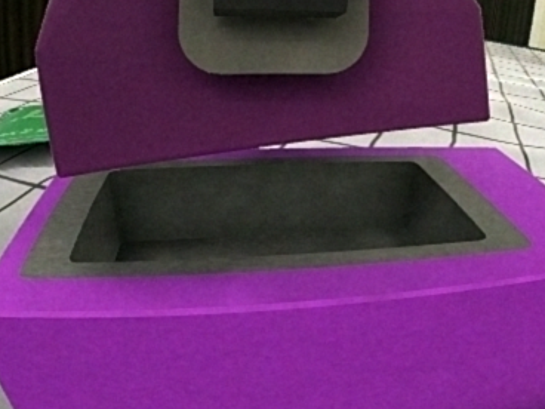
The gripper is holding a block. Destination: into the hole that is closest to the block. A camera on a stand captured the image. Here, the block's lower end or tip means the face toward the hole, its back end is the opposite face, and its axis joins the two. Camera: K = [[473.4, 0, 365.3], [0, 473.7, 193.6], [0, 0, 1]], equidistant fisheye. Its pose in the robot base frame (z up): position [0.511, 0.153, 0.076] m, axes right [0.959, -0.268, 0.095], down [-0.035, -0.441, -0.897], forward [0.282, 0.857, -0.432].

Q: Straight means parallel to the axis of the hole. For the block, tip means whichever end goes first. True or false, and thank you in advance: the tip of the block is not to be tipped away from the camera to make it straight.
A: False

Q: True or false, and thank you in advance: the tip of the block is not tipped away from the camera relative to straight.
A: True

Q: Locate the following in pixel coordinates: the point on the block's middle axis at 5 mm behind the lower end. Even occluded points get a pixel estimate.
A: (268, 103)

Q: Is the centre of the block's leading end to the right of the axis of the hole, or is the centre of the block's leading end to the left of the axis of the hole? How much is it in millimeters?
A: Left, 0.9 mm

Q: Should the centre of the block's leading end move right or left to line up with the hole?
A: Right

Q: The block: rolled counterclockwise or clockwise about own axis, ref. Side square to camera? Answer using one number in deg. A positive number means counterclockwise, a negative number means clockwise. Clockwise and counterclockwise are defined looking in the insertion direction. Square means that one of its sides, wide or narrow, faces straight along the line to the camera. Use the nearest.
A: 5

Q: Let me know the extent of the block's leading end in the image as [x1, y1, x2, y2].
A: [52, 110, 494, 181]

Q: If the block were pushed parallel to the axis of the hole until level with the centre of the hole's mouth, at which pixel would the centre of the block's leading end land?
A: (270, 200)

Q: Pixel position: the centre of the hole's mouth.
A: (275, 201)

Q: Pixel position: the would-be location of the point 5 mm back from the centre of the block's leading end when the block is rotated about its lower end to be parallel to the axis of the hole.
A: (272, 104)

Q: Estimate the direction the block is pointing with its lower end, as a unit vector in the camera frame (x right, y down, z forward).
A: [0.08, 0.97, 0.24]

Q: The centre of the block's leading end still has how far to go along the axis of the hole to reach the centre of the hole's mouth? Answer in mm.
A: 11.9 mm

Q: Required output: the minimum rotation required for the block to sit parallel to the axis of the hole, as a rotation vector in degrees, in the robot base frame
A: [14, 7, 0]

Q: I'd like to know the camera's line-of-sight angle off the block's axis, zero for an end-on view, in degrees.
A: 84 degrees

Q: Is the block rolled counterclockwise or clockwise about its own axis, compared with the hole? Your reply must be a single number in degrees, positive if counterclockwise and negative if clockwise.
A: 1

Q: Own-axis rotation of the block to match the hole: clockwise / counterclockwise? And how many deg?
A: Clockwise, 1 degree

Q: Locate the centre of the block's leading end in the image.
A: (271, 134)

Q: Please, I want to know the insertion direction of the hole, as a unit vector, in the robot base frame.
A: [0.00, 0.00, -1.00]

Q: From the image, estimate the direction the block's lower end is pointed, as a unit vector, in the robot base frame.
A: [0.11, -0.24, -0.96]
